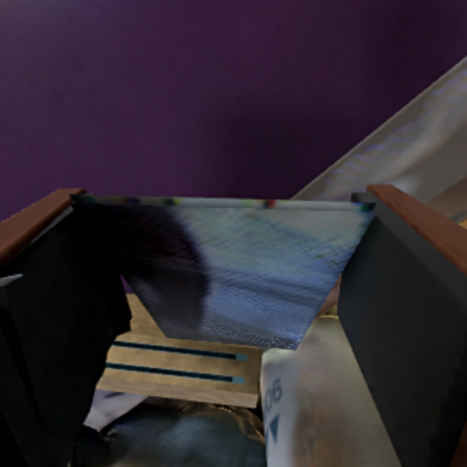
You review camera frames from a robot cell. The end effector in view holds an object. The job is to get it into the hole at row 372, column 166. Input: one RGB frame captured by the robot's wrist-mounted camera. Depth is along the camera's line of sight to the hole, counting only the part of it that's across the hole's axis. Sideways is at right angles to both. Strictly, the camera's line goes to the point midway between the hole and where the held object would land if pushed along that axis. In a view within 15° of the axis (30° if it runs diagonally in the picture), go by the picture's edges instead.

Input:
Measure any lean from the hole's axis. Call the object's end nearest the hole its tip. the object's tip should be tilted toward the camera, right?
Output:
yes
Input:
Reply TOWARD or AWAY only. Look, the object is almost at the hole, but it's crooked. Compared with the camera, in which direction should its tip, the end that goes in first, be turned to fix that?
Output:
TOWARD
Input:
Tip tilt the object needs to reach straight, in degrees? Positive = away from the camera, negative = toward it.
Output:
-5°
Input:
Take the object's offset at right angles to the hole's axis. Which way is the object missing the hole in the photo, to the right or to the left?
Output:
It's missing it to the right.
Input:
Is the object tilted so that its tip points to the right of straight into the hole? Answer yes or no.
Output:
yes
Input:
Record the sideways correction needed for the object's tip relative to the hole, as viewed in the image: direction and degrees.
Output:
Left, 2°
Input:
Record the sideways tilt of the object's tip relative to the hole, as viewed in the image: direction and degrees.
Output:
Right, 2°
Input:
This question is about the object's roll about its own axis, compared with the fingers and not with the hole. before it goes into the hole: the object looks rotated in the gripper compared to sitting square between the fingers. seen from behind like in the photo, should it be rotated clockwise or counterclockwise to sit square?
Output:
counterclockwise
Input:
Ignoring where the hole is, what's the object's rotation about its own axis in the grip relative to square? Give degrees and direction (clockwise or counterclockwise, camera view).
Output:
7° clockwise
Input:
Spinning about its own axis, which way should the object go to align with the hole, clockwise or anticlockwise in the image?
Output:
It should go clockwise.
